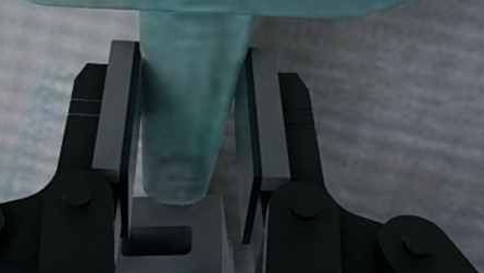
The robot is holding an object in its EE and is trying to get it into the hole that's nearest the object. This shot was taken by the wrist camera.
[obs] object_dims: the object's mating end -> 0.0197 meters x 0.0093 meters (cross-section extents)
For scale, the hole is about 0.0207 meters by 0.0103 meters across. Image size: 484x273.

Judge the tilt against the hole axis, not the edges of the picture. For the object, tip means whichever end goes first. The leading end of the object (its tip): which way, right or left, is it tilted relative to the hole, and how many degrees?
Left, 8°
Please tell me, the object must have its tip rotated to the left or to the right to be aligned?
To the right.
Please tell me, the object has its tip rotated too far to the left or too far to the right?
Too far to the left.
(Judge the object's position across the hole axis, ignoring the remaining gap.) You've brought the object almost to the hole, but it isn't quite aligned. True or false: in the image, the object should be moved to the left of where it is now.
True
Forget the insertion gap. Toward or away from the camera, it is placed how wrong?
Too far away from the camera
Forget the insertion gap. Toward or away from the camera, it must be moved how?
Toward the camera
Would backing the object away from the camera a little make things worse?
Yes
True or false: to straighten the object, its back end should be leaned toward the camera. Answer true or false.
false
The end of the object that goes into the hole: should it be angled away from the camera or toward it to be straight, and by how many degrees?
Toward the camera, 14°
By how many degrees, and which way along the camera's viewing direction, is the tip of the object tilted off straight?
14° away from the camera
